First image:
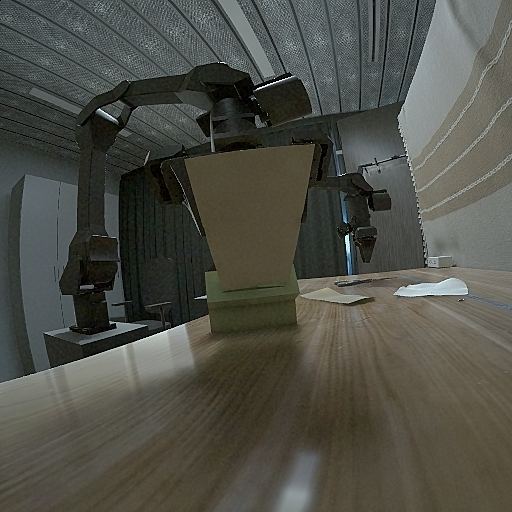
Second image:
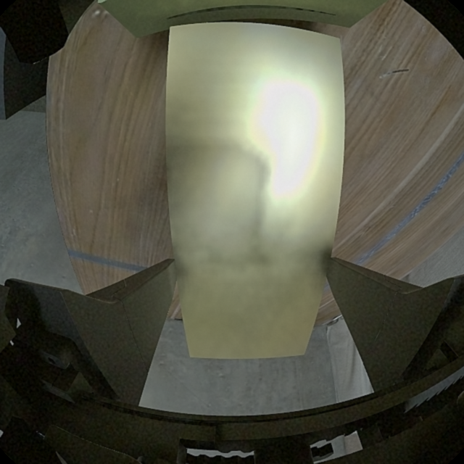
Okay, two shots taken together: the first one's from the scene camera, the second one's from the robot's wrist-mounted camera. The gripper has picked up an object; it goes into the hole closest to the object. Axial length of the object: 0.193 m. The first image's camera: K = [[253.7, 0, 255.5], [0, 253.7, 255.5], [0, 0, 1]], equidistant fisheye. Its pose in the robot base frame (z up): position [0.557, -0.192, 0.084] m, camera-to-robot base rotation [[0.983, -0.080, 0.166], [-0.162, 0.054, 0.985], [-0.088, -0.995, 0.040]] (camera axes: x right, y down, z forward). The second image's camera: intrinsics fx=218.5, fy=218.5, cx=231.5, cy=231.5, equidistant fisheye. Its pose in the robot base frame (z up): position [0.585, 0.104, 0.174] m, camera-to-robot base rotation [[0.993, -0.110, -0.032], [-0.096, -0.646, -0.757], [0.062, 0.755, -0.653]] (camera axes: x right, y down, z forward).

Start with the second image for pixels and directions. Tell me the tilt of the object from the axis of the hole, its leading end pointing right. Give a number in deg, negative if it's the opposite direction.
6
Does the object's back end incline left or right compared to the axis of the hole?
left
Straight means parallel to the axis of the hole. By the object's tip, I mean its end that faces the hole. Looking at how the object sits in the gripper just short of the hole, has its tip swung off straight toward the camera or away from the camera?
Its tip has swung 5° away from the camera.
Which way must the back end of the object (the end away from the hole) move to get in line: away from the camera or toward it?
Away from the camera
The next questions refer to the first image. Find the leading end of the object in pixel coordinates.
(256, 285)
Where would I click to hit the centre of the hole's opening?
(255, 288)
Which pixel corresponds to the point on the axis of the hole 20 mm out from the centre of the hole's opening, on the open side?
(257, 282)
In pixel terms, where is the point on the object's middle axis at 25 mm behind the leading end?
(256, 276)
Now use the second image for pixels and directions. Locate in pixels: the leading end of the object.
(258, 23)
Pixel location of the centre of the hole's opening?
(255, 6)
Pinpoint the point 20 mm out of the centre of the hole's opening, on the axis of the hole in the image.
(261, 39)
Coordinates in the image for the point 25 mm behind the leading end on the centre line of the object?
(259, 67)
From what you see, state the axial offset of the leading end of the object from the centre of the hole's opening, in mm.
10
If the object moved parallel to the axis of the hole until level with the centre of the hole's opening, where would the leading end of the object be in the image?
(255, 7)
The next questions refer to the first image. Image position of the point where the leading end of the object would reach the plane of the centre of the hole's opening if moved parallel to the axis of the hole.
(255, 288)
